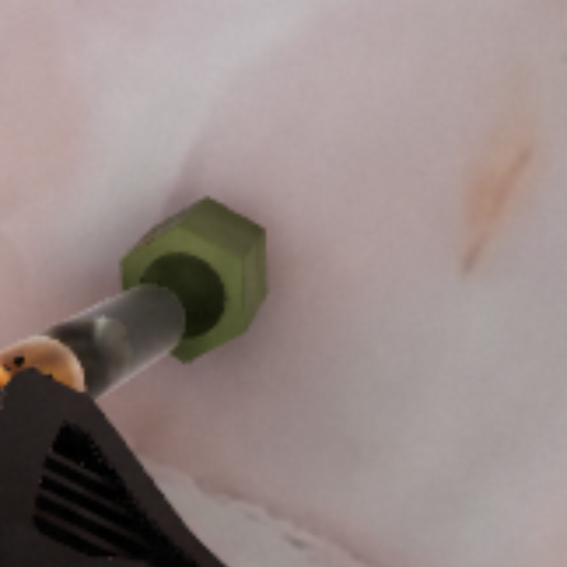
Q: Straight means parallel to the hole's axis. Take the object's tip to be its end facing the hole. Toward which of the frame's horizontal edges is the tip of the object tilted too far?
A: Toward the bottom edge

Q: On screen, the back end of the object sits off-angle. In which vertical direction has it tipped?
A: Up

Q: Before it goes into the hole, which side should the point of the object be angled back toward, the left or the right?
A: It should be angled back toward the left.

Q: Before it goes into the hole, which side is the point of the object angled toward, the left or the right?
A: It's angled toward the right.

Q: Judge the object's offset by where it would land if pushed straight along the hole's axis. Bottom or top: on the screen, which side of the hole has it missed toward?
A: bottom

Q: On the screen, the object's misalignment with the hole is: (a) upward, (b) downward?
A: (b) downward

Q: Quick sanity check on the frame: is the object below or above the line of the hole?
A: Below

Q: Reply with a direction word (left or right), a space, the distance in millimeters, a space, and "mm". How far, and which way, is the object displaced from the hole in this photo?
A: left 6 mm
